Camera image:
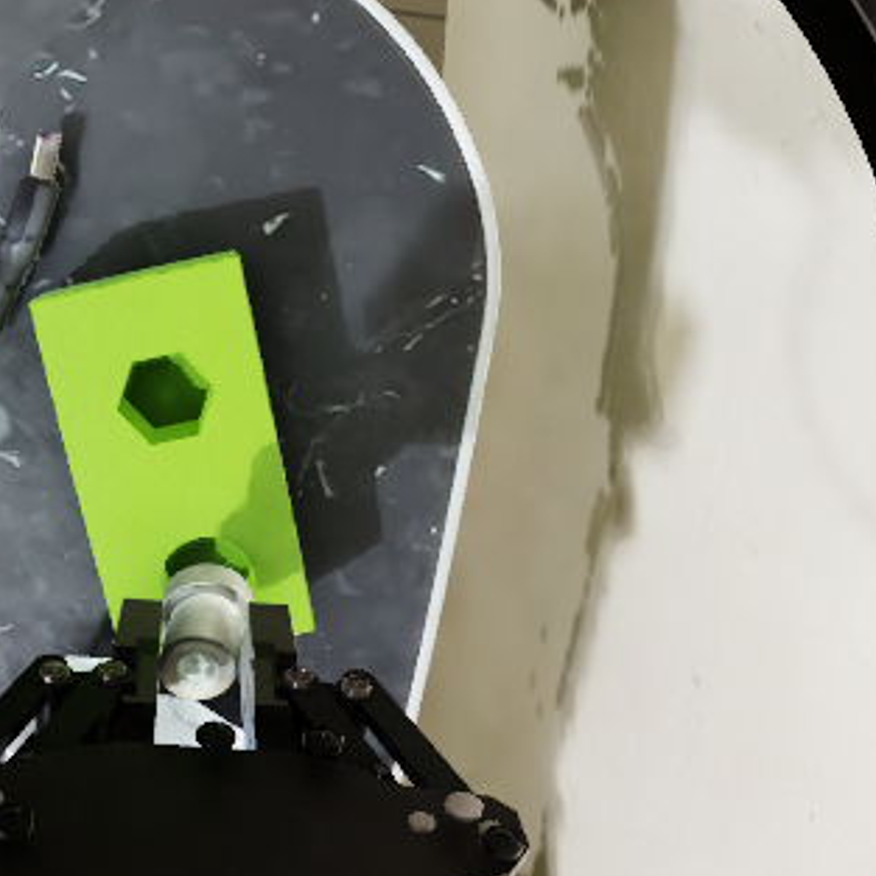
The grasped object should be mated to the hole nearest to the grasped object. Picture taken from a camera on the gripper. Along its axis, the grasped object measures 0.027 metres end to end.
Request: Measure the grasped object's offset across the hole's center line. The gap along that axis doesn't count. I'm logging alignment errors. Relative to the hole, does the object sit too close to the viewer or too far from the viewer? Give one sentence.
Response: It sits too close to the viewer.
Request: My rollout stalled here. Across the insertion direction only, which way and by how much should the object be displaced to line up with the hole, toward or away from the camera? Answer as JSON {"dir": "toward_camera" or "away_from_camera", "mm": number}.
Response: {"dir": "away_from_camera", "mm": 1.6}
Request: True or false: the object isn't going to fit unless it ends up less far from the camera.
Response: False
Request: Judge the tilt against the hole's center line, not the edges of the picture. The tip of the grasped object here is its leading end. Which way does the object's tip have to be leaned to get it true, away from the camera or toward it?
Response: Away
